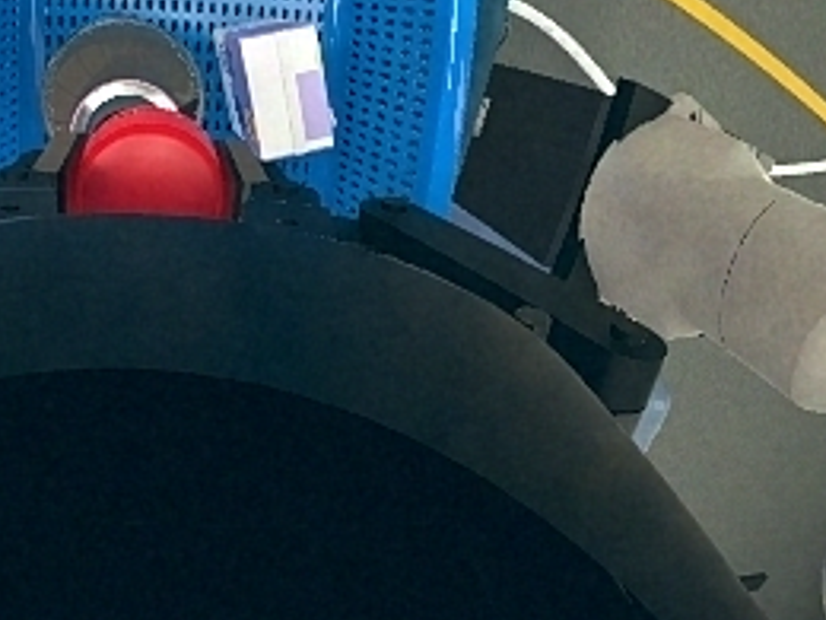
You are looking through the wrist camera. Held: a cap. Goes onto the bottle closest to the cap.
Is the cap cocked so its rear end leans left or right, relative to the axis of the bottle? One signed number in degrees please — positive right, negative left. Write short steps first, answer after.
Leading end at (149, 174)
10 mm back along its center line: (149, 188)
If it were straight, that would be at (152, 187)
The difference has a component of 2.7 px left
At about 4.84 px/mm, that's 2.7 / 4.84 = 0.6 mm
Its rear end leans asin(0.6 / 10) = 3° that way, so its leading end points right
Answer: -3

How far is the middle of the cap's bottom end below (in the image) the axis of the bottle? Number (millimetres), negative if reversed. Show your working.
Leading end at (149, 174), bottle at (129, 149)
Gap along the axis ≈ 31.9 mm
Pushed straight on, it lands at (142, 143)
Its miss has a component of 6.5 px up in the image
Scale that way ≈ 3.7 px/mm
Offset = 6.5 / 3.7 = 1.8 mm
Answer: -1.8

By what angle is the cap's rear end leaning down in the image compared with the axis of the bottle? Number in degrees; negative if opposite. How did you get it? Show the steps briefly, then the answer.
Leading end at (149, 174)
10 mm back along its center line: (149, 188)
If it were straight, that would be at (152, 187)
The difference has a component of 1.2 px down in the image
At about 4.67 px/mm, that's 1.2 / 4.67 = 0.3 mm
Its rear end leans asin(0.3 / 10) = 2° that way, so its leading end points up in the image
Answer: 2
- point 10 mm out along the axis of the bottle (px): (130, 158)
